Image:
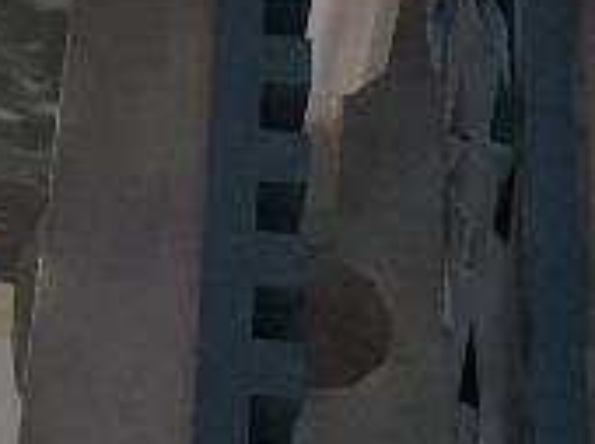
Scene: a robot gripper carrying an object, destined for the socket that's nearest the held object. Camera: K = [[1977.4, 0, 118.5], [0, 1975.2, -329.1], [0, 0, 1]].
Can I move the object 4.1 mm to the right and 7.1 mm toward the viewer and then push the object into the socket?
No. Tilt the object's tail end 2 deg to the right and 4 deg toward the viewer, pivoting on its leading end. Then make that move, and push it straight in.
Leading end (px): [296, 196]
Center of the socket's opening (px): [320, 321]
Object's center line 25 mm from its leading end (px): [325, 23]
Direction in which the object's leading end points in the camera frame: [-0.01, 0.64, 0.76]
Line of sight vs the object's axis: 26 deg
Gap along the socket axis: 3.5 mm
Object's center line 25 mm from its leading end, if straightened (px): [331, 51]
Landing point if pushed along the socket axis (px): [291, 213]
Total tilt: 5 deg
